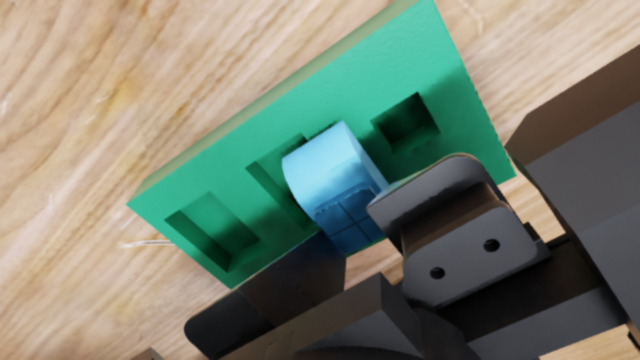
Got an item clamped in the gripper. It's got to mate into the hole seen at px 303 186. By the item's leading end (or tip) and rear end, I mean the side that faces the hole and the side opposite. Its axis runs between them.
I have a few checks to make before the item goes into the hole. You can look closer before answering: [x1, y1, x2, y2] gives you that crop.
[220, 0, 530, 310]
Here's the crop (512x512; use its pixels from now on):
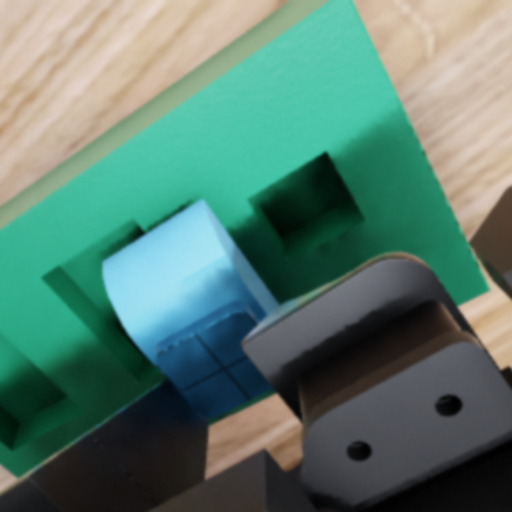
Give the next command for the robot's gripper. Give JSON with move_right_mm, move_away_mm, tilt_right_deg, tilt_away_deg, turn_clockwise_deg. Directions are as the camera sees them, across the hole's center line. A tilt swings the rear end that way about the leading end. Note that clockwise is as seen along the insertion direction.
{"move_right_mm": -18.4, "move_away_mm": 12.5, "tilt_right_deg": -1, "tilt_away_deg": 0, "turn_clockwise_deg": 0}
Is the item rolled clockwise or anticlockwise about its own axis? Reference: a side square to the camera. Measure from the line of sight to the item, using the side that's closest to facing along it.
anticlockwise
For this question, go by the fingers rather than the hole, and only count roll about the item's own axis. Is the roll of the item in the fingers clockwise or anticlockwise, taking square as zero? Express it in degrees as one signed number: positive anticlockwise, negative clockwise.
-5
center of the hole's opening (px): [137, 308]
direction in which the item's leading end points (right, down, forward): [-0.01, -0.55, 0.83]
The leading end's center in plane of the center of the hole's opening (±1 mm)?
no
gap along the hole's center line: 11.3 mm
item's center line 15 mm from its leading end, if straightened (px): [203, 326]
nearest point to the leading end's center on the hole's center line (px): [135, 330]
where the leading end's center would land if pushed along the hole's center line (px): [199, 272]
